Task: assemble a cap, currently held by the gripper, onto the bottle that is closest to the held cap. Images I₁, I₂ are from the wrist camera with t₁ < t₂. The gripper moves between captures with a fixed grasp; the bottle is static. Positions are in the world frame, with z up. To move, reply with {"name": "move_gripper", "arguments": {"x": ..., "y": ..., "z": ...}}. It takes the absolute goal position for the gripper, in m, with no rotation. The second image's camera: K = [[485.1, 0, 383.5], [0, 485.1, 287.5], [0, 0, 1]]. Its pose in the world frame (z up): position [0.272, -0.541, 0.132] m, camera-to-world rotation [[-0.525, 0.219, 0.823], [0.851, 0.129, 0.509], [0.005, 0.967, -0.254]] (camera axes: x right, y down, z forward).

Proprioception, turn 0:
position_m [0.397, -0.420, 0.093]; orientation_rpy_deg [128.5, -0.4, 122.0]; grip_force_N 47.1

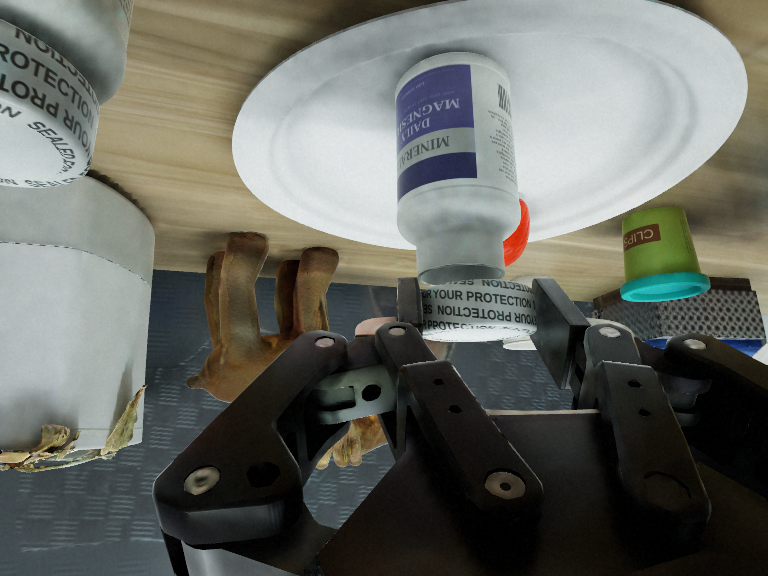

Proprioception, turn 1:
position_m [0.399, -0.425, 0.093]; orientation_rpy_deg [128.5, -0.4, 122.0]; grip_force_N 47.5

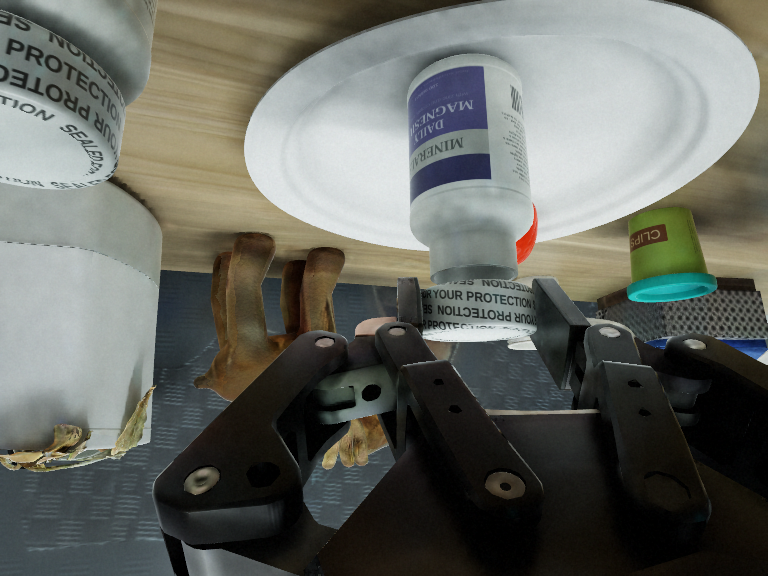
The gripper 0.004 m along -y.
{"name": "move_gripper", "arguments": {"x": 0.399, "y": -0.429, "z": 0.093}}
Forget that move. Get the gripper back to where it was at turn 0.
{"name": "move_gripper", "arguments": {"x": 0.397, "y": -0.420, "z": 0.093}}
